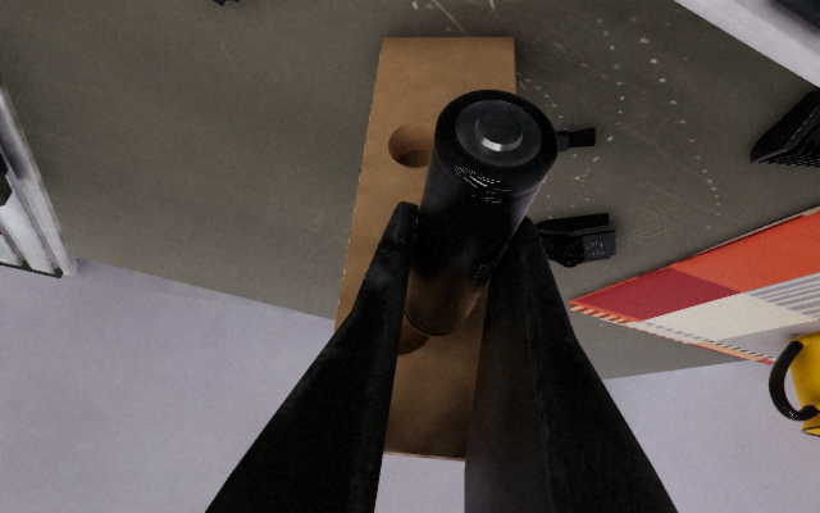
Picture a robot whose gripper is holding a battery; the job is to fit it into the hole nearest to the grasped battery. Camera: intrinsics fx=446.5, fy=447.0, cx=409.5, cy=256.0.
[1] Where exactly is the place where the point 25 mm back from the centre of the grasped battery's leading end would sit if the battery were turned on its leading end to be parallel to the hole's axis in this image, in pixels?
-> (431,268)

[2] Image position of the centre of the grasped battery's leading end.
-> (434,305)

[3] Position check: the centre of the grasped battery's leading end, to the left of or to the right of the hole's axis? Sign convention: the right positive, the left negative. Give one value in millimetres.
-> 10.5

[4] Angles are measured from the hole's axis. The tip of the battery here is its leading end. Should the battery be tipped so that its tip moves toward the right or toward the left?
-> Its tip should move toward the right.

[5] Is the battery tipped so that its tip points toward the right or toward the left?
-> Its tip points toward the left.

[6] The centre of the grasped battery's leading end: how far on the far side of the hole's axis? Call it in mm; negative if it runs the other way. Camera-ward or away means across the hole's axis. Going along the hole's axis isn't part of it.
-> 0.2

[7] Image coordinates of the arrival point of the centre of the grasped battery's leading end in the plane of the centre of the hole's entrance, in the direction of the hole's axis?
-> (435,311)

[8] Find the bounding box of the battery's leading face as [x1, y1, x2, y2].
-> [401, 275, 467, 338]

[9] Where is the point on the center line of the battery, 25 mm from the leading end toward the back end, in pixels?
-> (450,264)

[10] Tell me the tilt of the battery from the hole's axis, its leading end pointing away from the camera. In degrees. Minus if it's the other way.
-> 0

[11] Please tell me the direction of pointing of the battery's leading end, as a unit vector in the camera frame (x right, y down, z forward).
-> [-0.09, 0.47, 0.88]

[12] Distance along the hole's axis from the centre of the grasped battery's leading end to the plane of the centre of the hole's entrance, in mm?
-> 4.9 mm

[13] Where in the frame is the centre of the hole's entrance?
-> (398,319)

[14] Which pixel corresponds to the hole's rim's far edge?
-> (393,287)

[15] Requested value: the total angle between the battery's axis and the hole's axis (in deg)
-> 10
